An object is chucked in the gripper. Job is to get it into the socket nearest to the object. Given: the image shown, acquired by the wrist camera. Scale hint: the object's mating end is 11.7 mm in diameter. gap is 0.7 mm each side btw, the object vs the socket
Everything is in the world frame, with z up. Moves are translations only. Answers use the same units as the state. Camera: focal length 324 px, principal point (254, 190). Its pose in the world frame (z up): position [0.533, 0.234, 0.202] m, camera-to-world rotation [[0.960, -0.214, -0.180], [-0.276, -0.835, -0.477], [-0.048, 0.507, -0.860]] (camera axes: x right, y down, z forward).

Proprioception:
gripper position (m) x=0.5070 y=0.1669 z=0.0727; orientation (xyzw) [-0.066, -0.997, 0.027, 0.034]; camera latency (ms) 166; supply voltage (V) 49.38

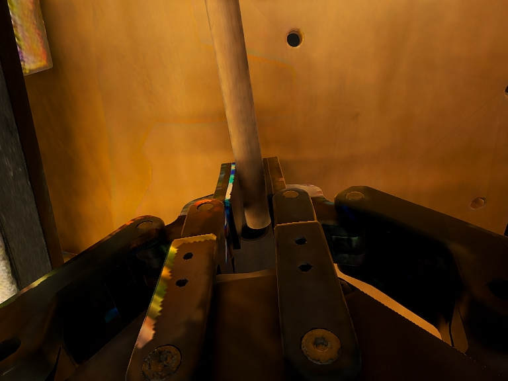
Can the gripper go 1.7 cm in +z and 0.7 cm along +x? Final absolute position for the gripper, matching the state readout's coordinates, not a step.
x=0.5140 y=0.1669 z=0.0897
